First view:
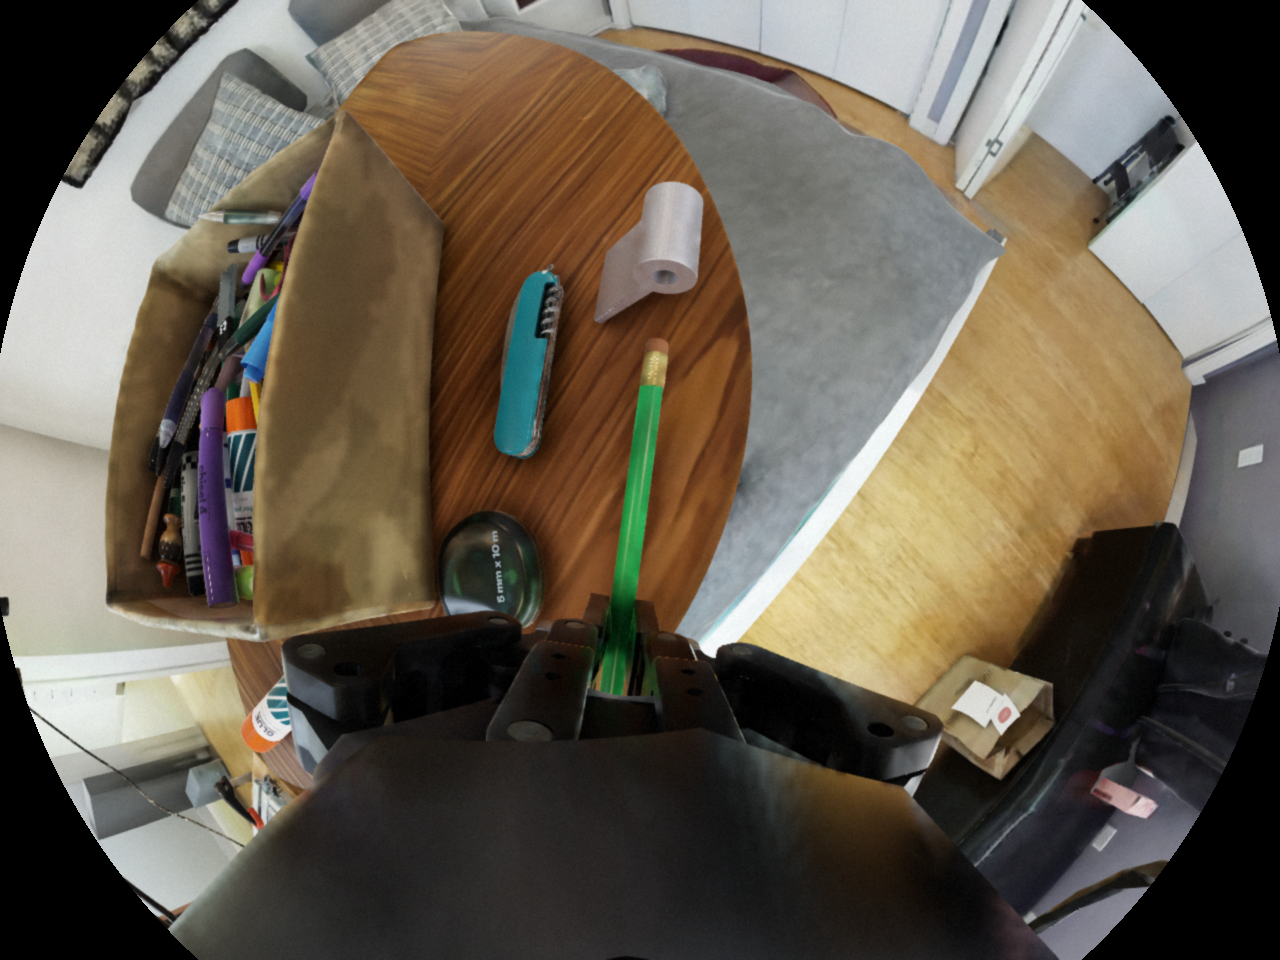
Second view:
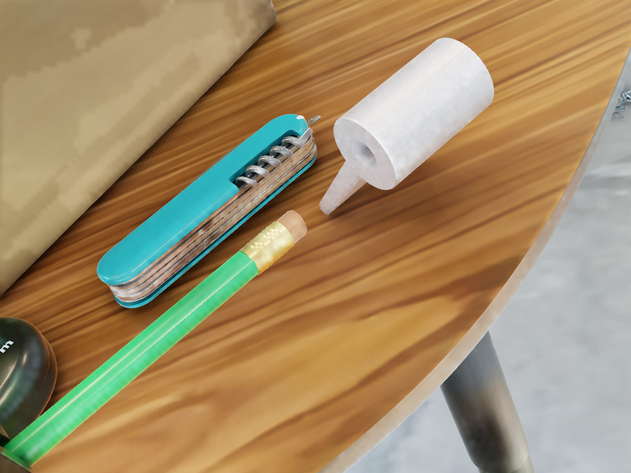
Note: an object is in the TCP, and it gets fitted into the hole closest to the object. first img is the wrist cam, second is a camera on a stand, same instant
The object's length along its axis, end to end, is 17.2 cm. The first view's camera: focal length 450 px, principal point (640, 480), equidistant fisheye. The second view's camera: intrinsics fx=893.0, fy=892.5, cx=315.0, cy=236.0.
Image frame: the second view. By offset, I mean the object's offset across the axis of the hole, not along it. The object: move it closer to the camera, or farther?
Closer

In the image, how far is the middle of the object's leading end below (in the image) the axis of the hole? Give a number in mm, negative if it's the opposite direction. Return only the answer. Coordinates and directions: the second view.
2.5

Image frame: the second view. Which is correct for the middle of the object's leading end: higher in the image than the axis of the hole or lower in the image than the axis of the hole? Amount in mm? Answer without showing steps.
2.5 mm lower

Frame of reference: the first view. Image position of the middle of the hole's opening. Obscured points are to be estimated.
(664, 277)

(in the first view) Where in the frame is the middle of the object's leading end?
(657, 341)

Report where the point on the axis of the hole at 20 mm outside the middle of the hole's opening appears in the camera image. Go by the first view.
(659, 321)

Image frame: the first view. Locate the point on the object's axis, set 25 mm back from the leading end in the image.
(649, 403)

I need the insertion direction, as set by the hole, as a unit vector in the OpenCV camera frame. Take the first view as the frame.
[0.12, -0.98, 0.12]

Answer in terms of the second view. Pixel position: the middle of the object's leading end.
(300, 219)

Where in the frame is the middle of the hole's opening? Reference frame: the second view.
(364, 155)

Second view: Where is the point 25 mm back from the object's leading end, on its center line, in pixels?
(233, 276)

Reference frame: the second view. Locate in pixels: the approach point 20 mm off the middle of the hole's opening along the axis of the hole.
(313, 196)

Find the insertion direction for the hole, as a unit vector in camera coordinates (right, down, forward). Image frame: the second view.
[0.72, -0.61, 0.33]

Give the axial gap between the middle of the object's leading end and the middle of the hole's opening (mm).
26.5

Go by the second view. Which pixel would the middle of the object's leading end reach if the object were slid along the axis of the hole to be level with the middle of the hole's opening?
(366, 164)

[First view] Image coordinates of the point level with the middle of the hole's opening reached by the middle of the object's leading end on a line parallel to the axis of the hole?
(665, 282)

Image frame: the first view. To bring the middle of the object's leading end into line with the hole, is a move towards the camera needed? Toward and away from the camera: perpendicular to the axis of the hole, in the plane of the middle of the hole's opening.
yes

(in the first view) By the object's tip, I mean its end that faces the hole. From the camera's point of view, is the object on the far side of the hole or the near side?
The far side
